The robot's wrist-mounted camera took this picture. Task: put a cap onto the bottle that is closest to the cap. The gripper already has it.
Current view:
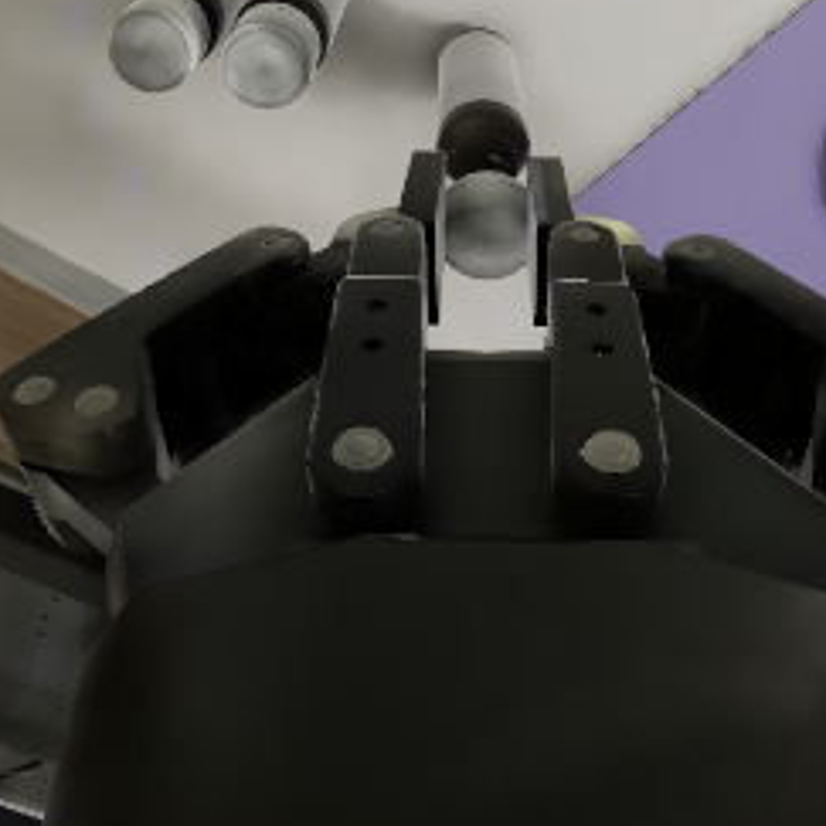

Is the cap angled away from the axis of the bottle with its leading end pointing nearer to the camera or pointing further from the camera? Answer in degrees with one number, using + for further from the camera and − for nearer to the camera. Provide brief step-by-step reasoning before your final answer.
If it were straight, the cap would be seen about 34° from end-on
It's seen about 37° from end-on
Its back end leans 37 - 34 = 3° further from the camera, so its leading end points nearer to the camera
So: -3

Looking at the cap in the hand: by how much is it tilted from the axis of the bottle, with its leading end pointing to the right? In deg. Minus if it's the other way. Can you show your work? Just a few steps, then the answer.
Leading end at [487, 208]
10 mm back along its center line: [487, 236]
If it were straight, that would be at [489, 234]
The difference has a component of 2.5 px to the left
At about 4.55 px/mm, that's 2.5 / 4.55 = 0.5 mm
Its back end leans asin(0.5 / 10) = 3° that way, so its leading end points to the right
So: +3

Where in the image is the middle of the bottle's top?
[484, 169]

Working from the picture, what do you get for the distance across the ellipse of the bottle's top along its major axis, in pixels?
65

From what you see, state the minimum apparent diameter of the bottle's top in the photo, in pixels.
56

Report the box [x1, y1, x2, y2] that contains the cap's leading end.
[441, 170, 534, 244]

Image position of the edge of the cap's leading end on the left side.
[441, 210]

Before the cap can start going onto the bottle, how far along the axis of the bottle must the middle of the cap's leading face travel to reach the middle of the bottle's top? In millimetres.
14.3 mm

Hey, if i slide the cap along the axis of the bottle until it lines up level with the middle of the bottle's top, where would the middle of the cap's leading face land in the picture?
[485, 176]

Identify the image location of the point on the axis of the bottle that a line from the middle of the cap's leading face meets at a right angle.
[487, 201]
